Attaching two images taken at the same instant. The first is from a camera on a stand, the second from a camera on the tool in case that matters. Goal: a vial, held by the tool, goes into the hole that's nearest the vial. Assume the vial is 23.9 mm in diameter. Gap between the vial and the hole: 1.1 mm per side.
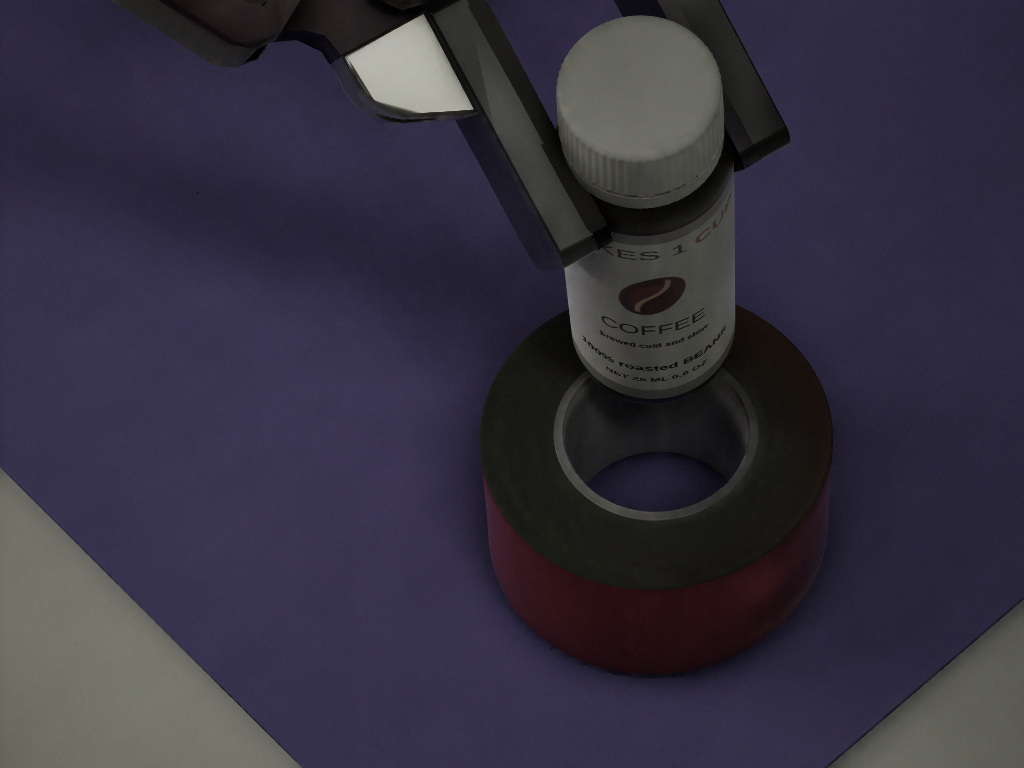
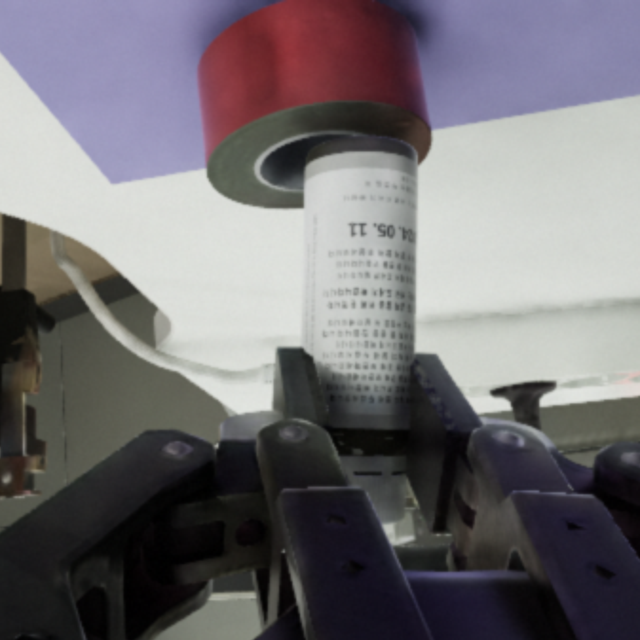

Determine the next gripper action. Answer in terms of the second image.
Tilt the vial's rear end 8 degrees right and 8 degrees toward the camera, pivoting on its leading end. Move the vial 9.6 mm left and 10.8 mm away from the camera. Then push it straight in.
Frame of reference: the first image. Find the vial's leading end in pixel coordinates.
(653, 333)
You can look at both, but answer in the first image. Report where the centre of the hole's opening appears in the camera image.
(656, 431)
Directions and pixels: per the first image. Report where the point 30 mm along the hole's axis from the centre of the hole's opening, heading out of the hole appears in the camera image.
(654, 313)
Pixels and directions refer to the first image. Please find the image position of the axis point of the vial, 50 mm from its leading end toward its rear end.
(644, 183)
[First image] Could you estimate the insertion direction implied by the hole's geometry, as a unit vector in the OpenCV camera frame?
[0.04, 0.56, 0.83]
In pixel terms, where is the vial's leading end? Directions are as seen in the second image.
(361, 152)
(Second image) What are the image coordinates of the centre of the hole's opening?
(318, 163)
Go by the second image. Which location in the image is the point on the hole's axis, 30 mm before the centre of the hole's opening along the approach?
(333, 287)
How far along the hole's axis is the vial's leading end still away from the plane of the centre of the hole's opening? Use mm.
4.2 mm
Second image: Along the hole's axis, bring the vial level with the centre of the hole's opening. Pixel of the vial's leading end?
(359, 134)
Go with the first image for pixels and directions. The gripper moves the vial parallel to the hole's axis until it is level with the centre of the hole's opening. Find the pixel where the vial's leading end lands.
(654, 349)
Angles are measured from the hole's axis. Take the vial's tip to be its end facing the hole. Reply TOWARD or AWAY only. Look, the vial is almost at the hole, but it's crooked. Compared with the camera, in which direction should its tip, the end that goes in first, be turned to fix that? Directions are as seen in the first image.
TOWARD
